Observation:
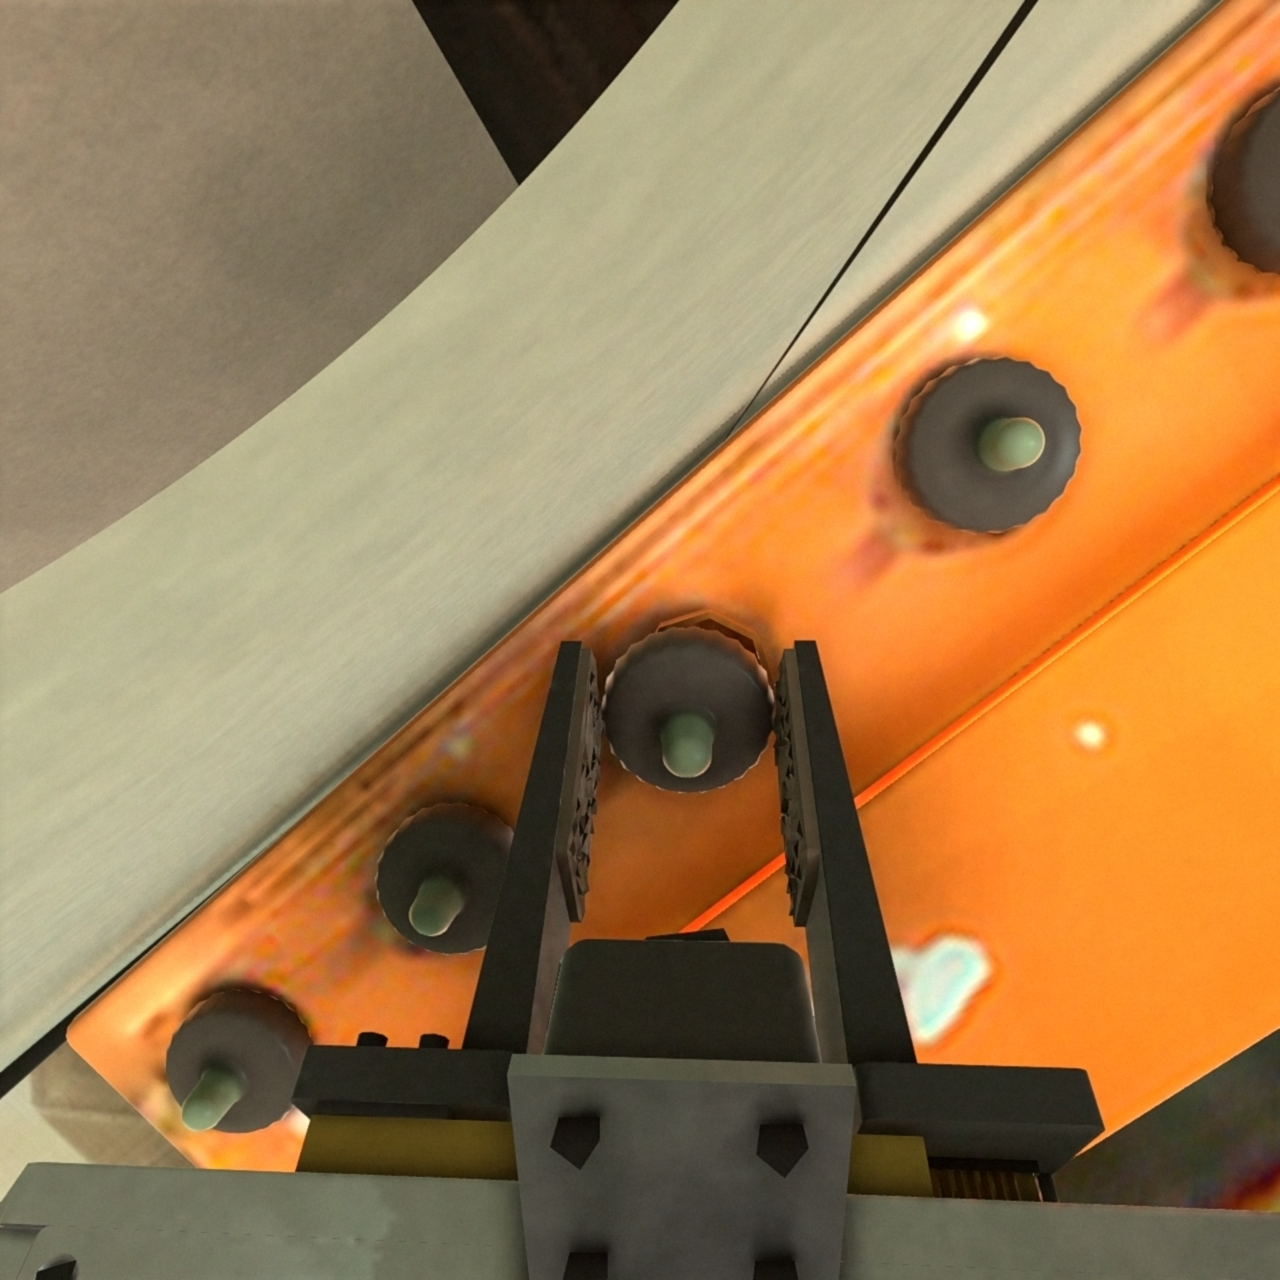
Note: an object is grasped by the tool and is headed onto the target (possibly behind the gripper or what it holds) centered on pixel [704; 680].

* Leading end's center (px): [687, 701]
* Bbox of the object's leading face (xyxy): [603, 624, 772, 772]
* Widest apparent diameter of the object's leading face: 169 px
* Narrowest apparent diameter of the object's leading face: 148 px
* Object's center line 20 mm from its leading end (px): [687, 751]
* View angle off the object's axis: 28°
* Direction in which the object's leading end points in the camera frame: [0.06, -0.40, 0.91]
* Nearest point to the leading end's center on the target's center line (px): [705, 686]
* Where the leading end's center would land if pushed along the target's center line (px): [687, 694]
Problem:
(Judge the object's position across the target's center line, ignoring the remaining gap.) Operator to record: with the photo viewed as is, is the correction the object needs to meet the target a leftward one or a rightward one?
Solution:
Rightward
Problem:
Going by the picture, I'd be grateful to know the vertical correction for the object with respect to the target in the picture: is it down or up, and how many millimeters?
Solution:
Up, 3.3 mm
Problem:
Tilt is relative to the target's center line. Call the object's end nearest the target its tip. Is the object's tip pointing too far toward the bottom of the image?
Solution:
No
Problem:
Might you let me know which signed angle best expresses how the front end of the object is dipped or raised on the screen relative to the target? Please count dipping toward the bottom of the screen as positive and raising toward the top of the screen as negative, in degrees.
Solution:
-13°
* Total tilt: 13°
